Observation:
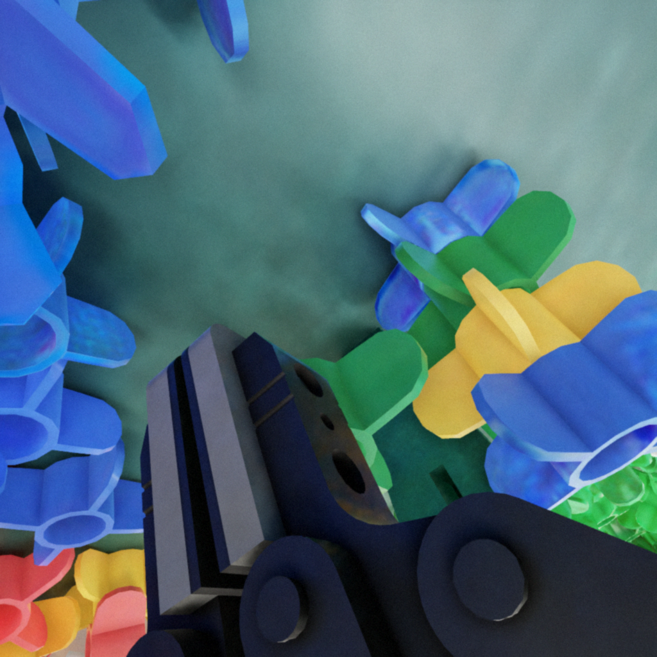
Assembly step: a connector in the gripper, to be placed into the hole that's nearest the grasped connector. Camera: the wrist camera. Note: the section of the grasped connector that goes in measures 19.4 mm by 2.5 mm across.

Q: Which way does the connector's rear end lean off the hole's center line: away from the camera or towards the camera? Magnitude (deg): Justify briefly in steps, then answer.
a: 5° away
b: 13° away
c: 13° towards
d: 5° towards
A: If it were straight, the connector would be seen about 31° from end-on
It's seen about 36° from end-on
Its rear end leans 36 - 31 = 5° away from the camera, so its leading end points towards the camera
So: a

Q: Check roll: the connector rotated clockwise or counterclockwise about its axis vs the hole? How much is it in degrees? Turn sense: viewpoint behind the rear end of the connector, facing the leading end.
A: Clockwise, 1°

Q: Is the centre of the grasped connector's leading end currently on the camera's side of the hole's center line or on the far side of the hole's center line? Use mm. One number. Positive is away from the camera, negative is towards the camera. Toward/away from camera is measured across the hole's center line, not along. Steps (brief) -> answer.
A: Leading end at [382, 468], hole at [456, 504]
Gap along the axis ≈ 17.8 mm
Pushed straight in, it lands at [413, 482]
Its miss has a component of 48.0 px away from the camera
Scale that way ≈ 3.6 px/mm
Offset = 48.0 / 3.6 = 13.3 mm
So: 13.3

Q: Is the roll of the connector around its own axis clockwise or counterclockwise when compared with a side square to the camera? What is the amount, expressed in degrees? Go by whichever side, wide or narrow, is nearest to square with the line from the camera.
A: Clockwise, 31°
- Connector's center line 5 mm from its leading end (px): [372, 461]
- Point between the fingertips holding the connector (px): [231, 400]
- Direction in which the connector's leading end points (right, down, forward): [0.60, 0.51, 0.62]
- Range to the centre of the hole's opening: 13.0 cm
